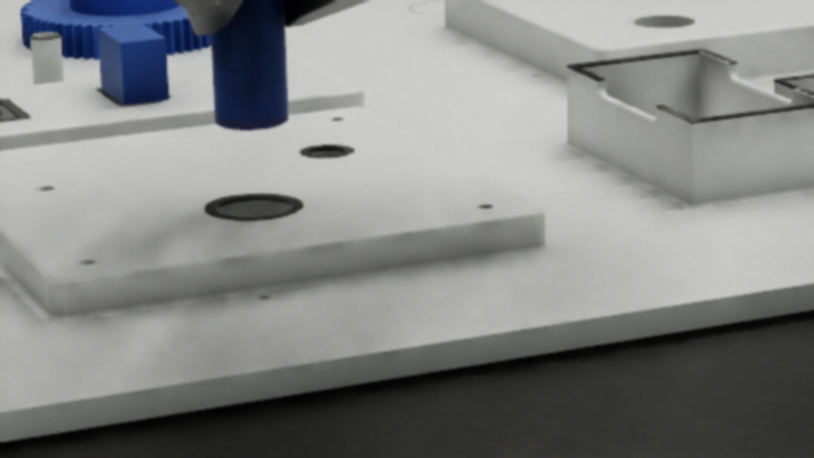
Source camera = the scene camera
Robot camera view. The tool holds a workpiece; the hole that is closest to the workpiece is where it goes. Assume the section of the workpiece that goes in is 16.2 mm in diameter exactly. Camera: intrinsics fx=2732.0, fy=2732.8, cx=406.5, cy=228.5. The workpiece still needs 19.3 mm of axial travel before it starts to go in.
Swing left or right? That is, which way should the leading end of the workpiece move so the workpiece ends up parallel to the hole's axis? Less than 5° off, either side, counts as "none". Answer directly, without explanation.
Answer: none
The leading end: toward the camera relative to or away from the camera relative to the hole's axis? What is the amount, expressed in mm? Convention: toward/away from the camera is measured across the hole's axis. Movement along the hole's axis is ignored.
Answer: 0 mm
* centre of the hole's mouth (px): [254, 206]
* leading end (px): [251, 121]
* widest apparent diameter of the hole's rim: 77 px
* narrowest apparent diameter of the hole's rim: 21 px
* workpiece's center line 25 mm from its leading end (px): [246, 9]
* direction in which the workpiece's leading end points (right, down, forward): [0.03, 0.96, 0.28]
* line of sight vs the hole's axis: 74°
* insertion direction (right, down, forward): [0.03, 0.96, 0.28]
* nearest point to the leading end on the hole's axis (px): [250, 122]
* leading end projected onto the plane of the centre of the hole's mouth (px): [255, 206]
